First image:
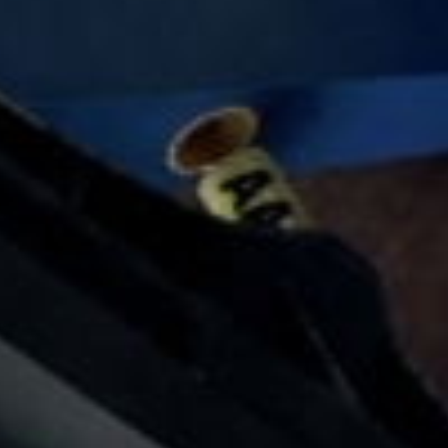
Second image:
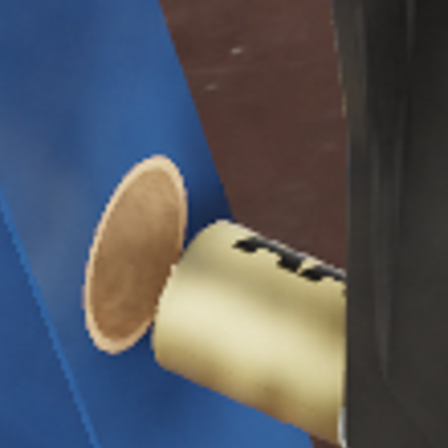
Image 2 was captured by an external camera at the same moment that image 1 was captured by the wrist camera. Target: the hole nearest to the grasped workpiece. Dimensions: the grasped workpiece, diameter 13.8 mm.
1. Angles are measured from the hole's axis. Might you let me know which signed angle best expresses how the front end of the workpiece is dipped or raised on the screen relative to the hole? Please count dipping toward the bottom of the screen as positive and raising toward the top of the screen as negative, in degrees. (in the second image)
-7°
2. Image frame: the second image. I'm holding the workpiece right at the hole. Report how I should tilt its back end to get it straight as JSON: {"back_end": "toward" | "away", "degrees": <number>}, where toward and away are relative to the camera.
{"back_end": "toward", "degrees": 4}
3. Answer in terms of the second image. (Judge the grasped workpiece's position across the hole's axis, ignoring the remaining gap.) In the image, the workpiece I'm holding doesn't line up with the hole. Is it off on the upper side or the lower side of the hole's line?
lower
